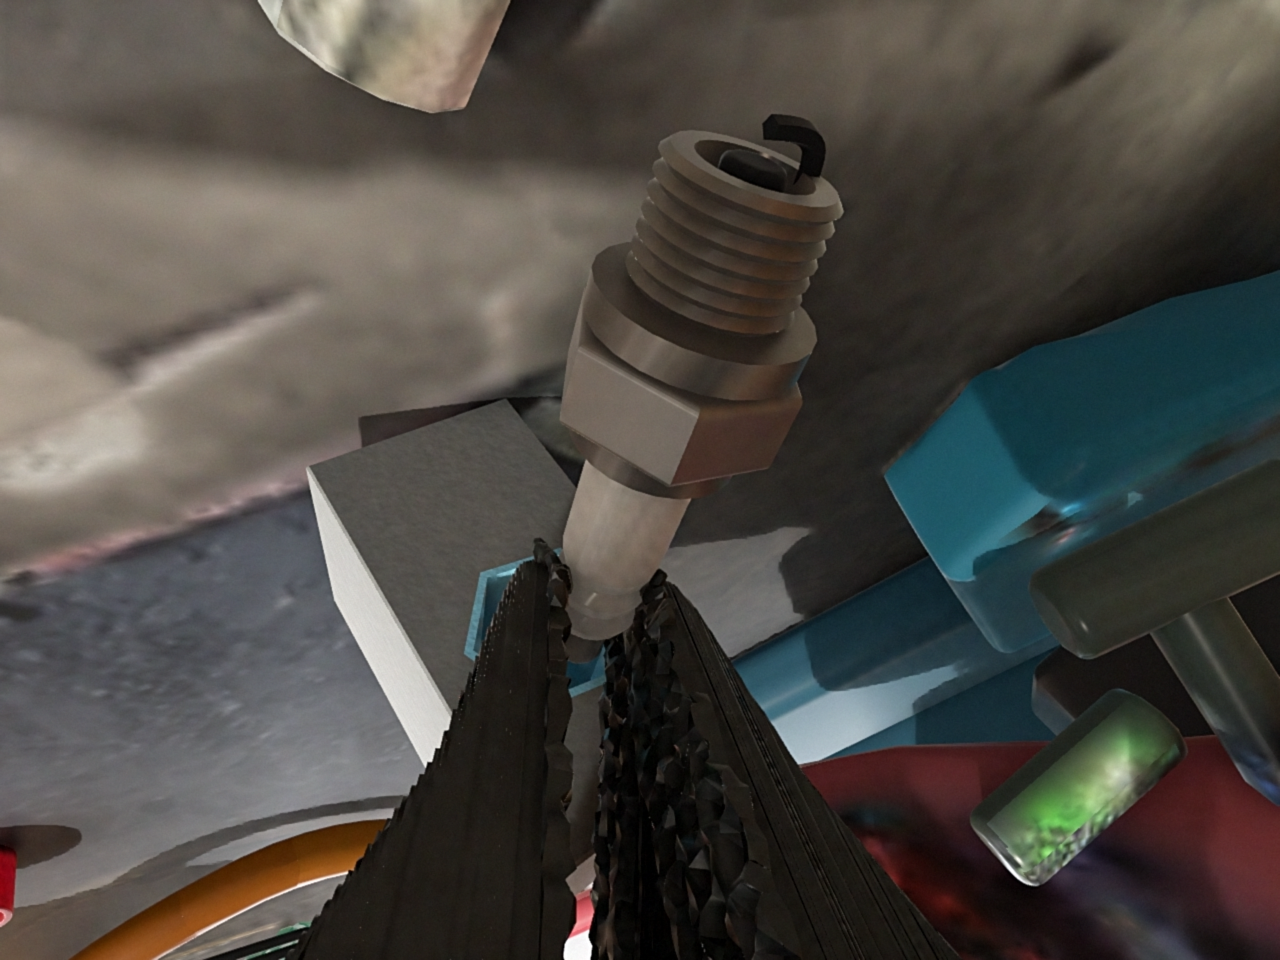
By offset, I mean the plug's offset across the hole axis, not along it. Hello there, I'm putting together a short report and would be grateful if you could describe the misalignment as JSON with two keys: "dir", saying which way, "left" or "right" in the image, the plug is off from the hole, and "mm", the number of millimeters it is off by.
{"dir": "right", "mm": 4.1}

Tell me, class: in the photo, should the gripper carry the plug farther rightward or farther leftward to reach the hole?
It should carry it farther leftward.

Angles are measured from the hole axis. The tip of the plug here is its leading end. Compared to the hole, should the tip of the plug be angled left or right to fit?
Right.

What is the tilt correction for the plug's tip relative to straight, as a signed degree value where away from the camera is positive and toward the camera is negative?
+10°

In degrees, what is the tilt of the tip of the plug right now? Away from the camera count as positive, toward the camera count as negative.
-10°

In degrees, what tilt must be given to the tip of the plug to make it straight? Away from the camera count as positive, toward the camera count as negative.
+10°

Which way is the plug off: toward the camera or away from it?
Toward the camera, 15.0 mm.

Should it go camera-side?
No.
